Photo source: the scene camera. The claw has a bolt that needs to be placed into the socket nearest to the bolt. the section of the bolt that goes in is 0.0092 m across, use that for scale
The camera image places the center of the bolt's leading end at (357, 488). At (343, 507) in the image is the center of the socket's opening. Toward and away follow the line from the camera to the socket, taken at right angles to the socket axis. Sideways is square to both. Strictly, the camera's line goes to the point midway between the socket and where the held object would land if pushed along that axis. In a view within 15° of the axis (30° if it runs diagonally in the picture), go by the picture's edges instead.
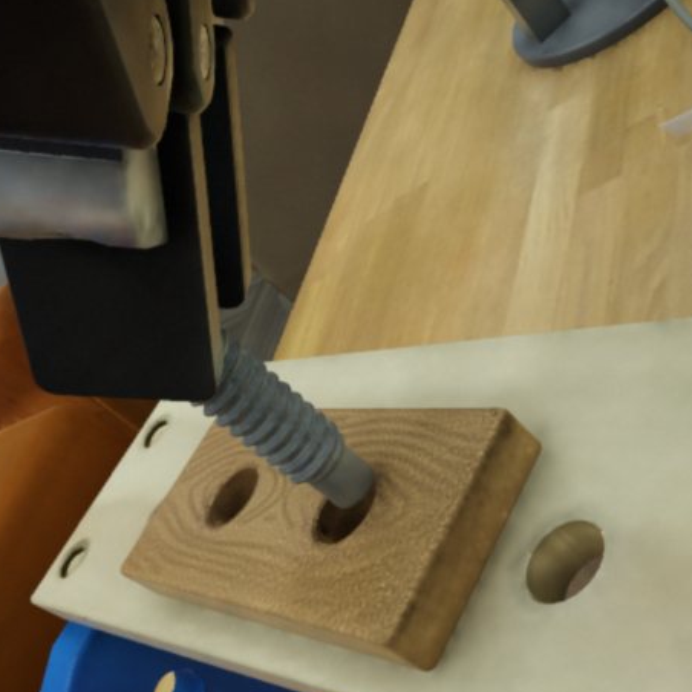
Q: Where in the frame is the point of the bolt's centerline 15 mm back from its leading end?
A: (288, 432)

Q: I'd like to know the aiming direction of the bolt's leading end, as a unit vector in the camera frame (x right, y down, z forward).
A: [0.58, 0.57, 0.58]

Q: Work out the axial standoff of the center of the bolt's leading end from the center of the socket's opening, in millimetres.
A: 0.7

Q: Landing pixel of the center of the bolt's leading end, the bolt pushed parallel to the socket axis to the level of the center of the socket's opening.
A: (360, 490)

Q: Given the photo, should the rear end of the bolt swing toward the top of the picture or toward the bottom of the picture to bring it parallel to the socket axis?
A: Down

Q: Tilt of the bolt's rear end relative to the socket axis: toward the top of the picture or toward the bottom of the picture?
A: Up

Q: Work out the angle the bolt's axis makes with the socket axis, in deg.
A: 3.9
